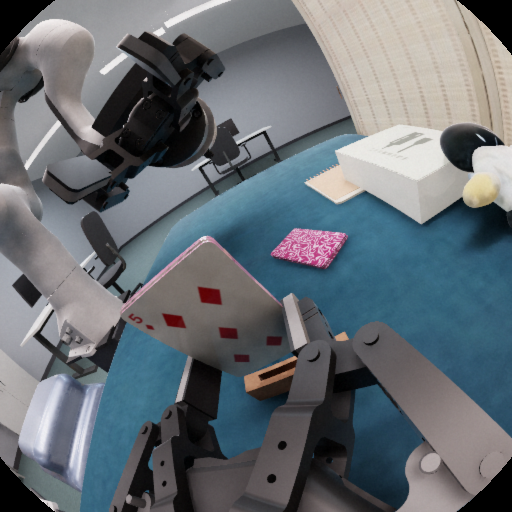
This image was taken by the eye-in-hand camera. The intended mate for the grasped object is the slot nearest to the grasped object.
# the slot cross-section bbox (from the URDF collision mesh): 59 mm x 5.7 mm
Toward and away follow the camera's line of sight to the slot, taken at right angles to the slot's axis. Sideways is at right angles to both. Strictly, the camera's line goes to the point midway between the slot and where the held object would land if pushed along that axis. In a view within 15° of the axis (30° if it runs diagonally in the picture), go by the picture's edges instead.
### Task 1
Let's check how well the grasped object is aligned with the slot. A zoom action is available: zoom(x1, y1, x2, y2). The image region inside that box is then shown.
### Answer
zoom(80, 190, 340, 450)
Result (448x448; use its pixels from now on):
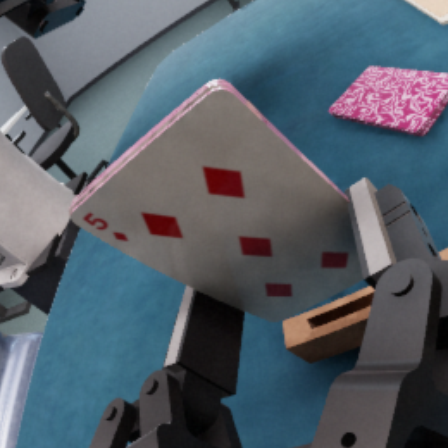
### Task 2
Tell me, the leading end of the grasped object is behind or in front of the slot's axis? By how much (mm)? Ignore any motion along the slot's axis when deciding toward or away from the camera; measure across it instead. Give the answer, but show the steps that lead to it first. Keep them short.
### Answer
Leading end at [335, 288], slot at [371, 298]
Gap along the axis ≈ 25.2 mm
Pushed straight in, it lands at [360, 314]
Its miss has a component of 4.2 px toward the viewer
Scale that way ≈ 2.03 px/mm
Offset = 4.2 / 2.03 = 2.1 mm
So: in front, 2.1 mm
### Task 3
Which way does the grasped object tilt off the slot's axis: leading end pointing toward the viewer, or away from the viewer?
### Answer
away
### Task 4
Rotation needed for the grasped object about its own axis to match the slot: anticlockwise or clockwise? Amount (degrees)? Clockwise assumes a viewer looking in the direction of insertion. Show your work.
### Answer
Across its leading end, its midline runs from [274, 318] to [402, 250]
Matched to the slot, that would run from [274, 318] to [402, 250]
So it's rolled about 0°
So: 0°
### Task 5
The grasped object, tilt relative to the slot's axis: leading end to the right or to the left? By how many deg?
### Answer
right, 10°
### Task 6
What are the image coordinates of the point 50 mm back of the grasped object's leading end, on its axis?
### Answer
[238, 231]
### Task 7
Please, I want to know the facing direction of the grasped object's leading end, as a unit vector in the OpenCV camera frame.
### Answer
[0.57, 0.61, 0.55]
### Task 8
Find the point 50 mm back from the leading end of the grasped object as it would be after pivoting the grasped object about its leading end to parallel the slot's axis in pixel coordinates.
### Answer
[259, 207]
